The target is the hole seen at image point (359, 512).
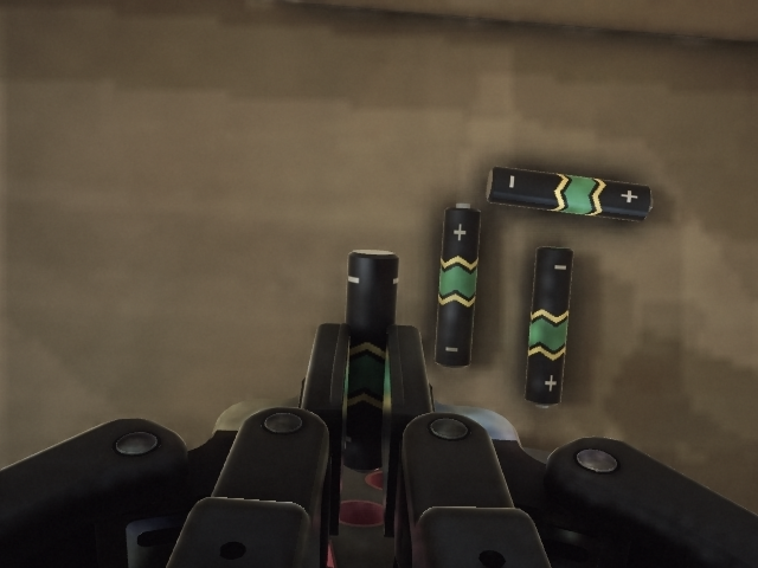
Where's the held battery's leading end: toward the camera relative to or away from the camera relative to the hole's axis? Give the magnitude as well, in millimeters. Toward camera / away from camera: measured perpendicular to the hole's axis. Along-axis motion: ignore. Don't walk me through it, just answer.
away, 7.2 mm
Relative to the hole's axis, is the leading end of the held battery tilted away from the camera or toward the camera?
away
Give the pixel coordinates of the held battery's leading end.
(362,469)
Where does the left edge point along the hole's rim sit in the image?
(331,510)
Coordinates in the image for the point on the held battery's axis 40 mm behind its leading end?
(372,270)
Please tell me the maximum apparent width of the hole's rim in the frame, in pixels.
56 px
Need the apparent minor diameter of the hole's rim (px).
23 px
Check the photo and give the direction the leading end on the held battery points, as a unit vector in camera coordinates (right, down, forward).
[-0.05, 0.99, 0.15]
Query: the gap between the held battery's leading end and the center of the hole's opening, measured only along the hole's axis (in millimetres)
5.9 mm
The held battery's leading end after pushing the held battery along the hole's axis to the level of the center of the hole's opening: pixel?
(360,498)
